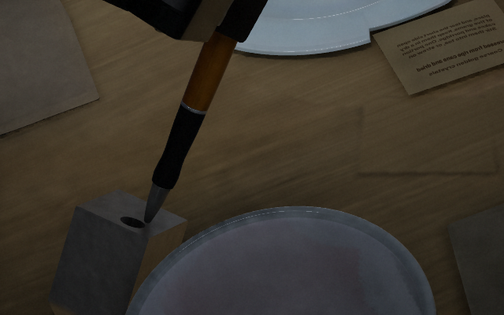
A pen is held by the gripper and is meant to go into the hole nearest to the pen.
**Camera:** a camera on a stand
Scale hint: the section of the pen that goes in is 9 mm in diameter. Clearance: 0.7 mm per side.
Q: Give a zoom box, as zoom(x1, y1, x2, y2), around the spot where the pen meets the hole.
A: zoom(90, 140, 200, 250)
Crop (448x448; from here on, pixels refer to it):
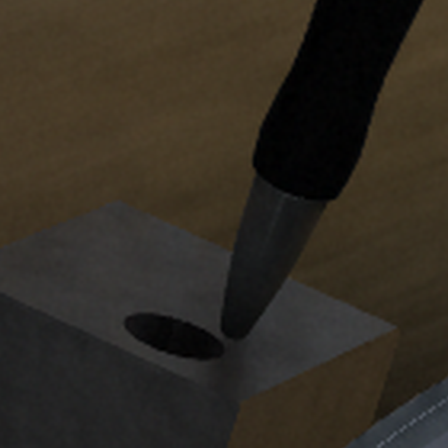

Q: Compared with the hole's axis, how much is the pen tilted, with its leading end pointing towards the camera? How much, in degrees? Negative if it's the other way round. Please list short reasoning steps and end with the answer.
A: If it were straight, the pen would be seen about 70° from end-on
It's seen about 69° from end-on
Its rear end leans 70 - 69 = 1° closer to the camera, so its leading end points farther from the camera
=> -1

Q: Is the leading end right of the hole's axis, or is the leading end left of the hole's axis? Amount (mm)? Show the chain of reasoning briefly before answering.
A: Leading end at (231, 335), hole at (174, 336)
Gap along the axis ≈ 0.7 mm
Pushed straight in, it lands at (229, 341)
Its miss has a component of 53.9 px right
Scale that way ≈ 10.13 px/mm
Offset = 53.9 / 10.13 = 5.3 mm
=> Right, 5.3 mm

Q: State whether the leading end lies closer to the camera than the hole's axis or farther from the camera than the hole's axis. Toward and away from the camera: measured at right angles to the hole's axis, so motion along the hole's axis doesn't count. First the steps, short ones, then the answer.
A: Leading end at (231, 335), hole at (174, 336)
Gap along the axis ≈ 0.7 mm
Pushed straight in, it lands at (229, 341)
Its miss has a component of 11.2 px farther from the camera
Scale that way ≈ 3.43 px/mm
Offset = 11.2 / 3.43 = 3.3 mm
=> Farther

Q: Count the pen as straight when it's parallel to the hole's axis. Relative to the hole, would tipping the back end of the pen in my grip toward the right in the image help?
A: No

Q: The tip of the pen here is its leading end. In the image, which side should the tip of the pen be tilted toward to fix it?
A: Right
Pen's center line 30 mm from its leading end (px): (340, 68)
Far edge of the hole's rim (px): (179, 319)
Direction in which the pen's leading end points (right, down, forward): [-0.37, 0.87, 0.31]
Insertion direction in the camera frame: [-0.30, 0.91, 0.29]
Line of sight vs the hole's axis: 70 deg
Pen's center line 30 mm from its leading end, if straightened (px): (317, 57)
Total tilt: 5 deg
